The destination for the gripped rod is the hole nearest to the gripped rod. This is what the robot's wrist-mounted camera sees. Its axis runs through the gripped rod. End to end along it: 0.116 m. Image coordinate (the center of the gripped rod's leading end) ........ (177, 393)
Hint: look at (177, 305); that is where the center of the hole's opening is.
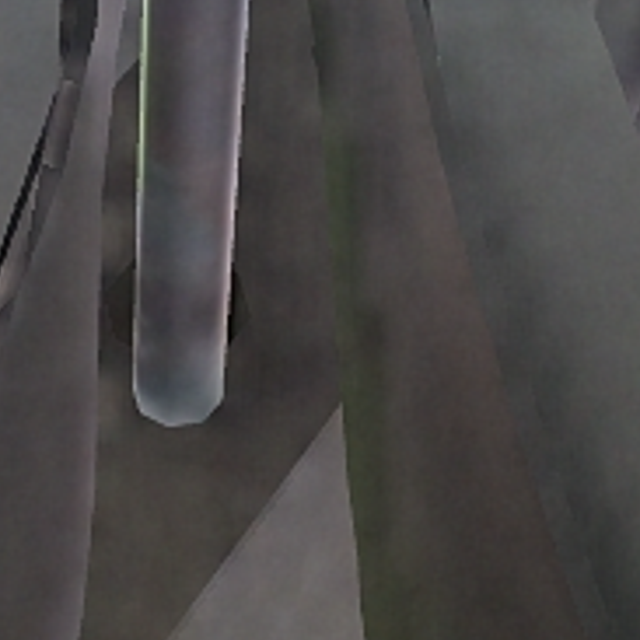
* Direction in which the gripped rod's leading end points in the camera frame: [-0.07, 0.69, 0.72]
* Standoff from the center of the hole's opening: 1.3 mm
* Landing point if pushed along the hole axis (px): (176, 407)
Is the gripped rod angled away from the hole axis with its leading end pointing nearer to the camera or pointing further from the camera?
Nearer
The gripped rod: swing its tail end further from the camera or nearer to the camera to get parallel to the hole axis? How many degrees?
7° nearer
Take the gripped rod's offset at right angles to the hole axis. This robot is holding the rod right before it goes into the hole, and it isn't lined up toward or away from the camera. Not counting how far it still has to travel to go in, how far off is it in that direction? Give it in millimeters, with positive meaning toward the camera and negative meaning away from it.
+6.8 mm
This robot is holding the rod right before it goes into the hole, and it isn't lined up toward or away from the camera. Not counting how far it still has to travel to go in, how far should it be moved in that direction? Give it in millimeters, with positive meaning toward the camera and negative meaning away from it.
-6.8 mm
